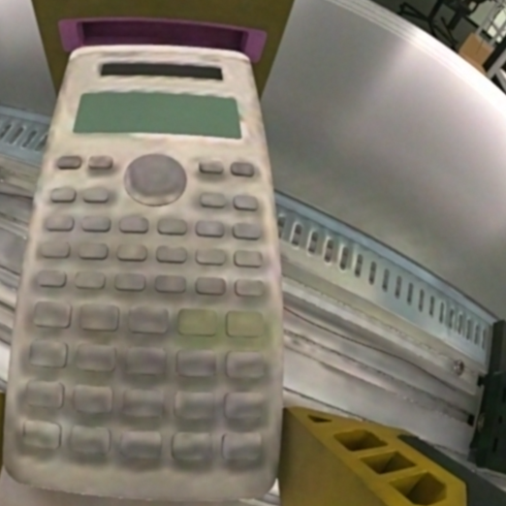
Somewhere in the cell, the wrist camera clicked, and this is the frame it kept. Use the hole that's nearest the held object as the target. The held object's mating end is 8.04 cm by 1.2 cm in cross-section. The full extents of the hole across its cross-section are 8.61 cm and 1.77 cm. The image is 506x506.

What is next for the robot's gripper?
It's lined up and straight, so guide it straight in.
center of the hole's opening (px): (162, 35)
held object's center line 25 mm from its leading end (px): (159, 86)
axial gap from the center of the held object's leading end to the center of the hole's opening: 20.5 mm
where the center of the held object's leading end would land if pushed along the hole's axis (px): (161, 33)
